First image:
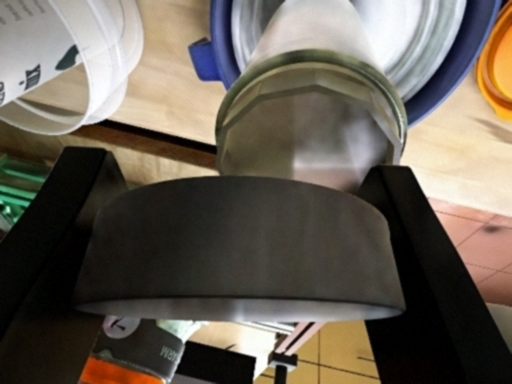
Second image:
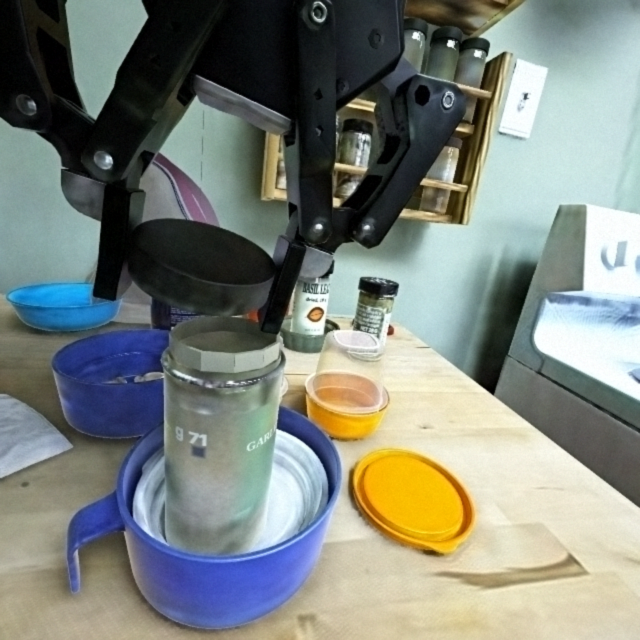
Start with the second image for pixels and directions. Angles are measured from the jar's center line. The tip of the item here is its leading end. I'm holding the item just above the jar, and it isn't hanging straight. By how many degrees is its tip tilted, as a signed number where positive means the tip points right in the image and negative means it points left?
-10°

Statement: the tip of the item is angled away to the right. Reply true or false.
false

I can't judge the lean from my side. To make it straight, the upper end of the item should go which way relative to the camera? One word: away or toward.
away

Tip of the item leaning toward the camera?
No

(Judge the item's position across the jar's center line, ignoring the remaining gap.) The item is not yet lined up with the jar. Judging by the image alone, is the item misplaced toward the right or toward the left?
Toward the left

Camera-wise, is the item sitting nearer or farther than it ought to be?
nearer

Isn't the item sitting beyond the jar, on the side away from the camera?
No
